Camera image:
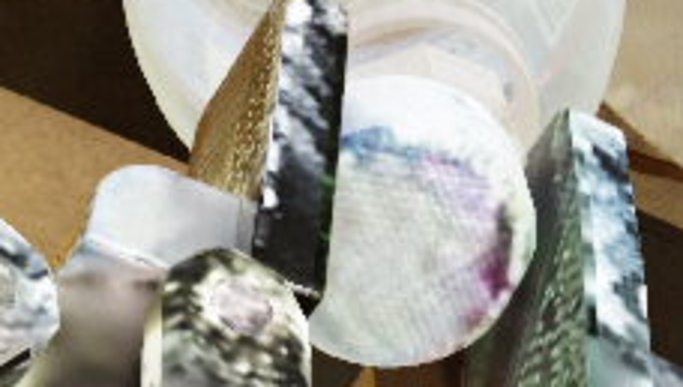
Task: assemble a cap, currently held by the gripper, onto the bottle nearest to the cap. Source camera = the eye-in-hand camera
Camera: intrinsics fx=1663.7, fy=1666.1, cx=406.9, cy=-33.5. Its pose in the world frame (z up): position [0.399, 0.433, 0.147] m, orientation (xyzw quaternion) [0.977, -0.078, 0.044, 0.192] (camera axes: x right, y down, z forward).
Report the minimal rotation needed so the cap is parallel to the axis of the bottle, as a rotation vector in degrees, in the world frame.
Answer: [1, 0, 0]
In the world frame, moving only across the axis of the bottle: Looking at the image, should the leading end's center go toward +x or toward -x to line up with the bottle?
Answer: +x
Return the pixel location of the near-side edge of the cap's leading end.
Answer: [359, 78]
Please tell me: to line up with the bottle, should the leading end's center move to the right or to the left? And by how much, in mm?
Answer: 4.3 mm right
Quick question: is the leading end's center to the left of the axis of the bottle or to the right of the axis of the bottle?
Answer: Left
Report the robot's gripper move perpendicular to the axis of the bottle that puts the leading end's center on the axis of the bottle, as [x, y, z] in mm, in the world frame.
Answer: [4.3, 0.5, 0.0]
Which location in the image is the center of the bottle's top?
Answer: [426, 172]
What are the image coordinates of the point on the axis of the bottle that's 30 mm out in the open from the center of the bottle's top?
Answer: [471, 345]
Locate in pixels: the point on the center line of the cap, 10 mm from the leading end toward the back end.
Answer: [399, 249]
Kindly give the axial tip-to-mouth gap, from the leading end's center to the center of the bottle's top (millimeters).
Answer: 2.8
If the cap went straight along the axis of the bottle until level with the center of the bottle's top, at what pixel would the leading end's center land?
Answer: [385, 184]
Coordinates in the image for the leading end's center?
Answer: [388, 198]
